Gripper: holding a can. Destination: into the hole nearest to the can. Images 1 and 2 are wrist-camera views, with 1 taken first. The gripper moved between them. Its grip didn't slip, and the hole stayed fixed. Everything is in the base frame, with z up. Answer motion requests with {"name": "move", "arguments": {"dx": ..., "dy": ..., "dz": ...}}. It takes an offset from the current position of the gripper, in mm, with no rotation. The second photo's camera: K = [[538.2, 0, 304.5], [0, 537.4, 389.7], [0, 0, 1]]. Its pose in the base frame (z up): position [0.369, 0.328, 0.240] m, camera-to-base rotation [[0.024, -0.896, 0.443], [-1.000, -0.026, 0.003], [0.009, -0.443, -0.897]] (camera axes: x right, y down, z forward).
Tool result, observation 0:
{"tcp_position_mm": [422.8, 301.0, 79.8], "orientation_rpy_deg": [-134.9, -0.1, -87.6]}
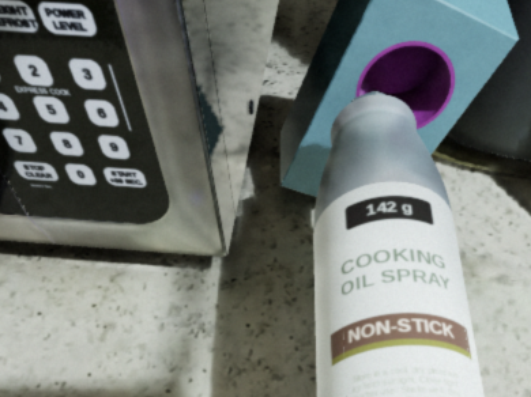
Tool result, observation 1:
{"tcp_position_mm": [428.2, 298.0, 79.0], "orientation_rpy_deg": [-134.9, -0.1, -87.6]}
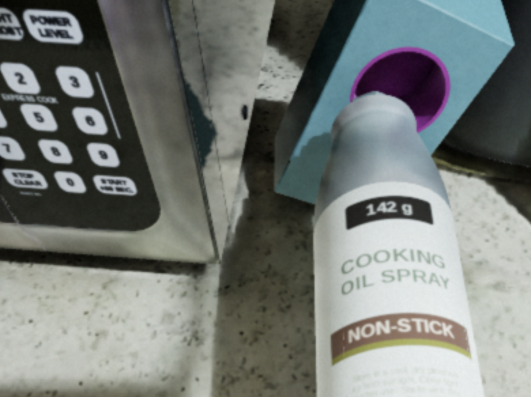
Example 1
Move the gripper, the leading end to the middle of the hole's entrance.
{"name": "move", "arguments": {"dx": 17.6, "dy": -13.5, "dz": -2.4}}
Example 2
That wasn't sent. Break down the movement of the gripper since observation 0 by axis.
[5.4, -3.0, -0.8]
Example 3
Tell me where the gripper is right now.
[428.2, 298.0, 79.0]
